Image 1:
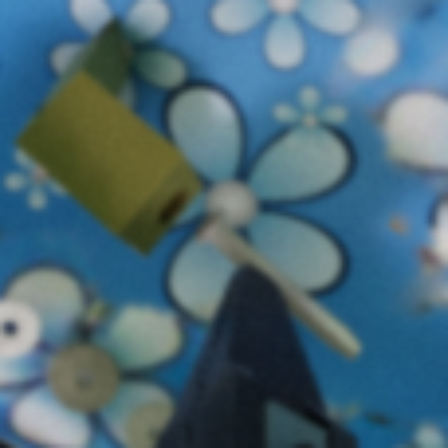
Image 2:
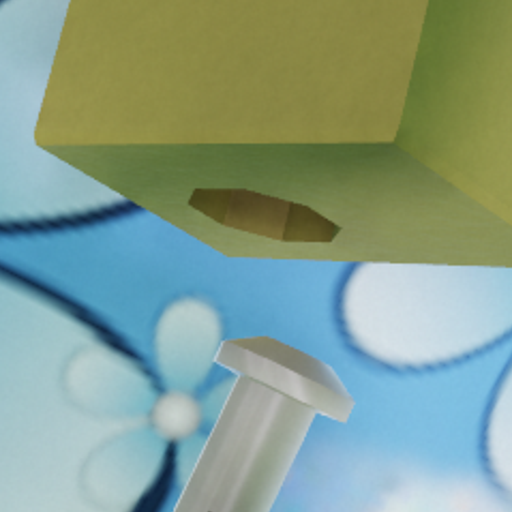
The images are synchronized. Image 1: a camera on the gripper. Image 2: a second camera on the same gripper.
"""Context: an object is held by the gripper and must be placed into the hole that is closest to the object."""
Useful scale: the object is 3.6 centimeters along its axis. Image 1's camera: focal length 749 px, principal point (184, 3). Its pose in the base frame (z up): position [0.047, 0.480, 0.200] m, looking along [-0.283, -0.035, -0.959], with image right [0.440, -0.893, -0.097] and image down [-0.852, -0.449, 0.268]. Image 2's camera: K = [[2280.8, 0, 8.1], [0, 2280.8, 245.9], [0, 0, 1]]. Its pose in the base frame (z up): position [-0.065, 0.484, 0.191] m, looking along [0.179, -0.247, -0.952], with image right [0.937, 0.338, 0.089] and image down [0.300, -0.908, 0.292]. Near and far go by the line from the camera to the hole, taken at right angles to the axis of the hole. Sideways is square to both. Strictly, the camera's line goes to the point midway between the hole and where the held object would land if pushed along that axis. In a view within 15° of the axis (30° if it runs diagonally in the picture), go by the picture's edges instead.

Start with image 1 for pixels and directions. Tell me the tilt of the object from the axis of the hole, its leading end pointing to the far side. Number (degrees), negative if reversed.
-16

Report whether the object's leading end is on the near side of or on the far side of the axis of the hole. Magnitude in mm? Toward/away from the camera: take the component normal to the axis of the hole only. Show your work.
Image 1: leading end at (203, 220), hole at (173, 206)
Image 2: leading end at (297, 351), hole at (263, 215)
Let g be the gap along the axis, d the offset away from image 1's camera, and s the offset downward in image 1
s ≈ -1.7 mm
In image 1 it looks 6.1 mm out along the axis: 0.96 g + 0.28 d = 6.1
In image 2 it looks 3.6 mm across the axis (right is positive): -0.74 d - 0.67 s = 3.6
Solving: g = 7.3 mm, d = -3.3 mm
So: Near side, 3.3 mm
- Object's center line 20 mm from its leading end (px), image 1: (287, 293)
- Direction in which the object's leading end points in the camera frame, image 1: [-0.77, -0.62, 0.16]
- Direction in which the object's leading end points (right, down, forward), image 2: [0.44, -0.90, 0.03]
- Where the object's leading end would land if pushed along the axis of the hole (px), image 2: (327, 226)
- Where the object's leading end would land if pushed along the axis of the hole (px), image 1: (175, 196)
